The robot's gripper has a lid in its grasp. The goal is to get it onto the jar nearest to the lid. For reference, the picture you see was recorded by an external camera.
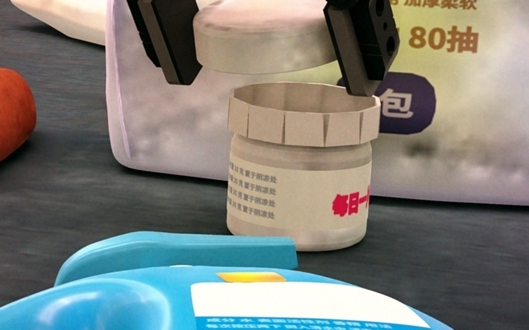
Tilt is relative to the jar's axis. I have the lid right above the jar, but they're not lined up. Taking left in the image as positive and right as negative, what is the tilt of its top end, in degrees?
9°

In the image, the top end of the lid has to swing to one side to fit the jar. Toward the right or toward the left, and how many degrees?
Toward the right, 9°

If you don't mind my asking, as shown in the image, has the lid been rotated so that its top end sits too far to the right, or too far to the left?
Its top end sits 9° too far to the left.

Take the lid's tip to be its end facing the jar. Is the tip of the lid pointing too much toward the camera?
No

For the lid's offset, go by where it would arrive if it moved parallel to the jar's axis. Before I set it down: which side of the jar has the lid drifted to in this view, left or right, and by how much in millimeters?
Left, 10.3 millimeters
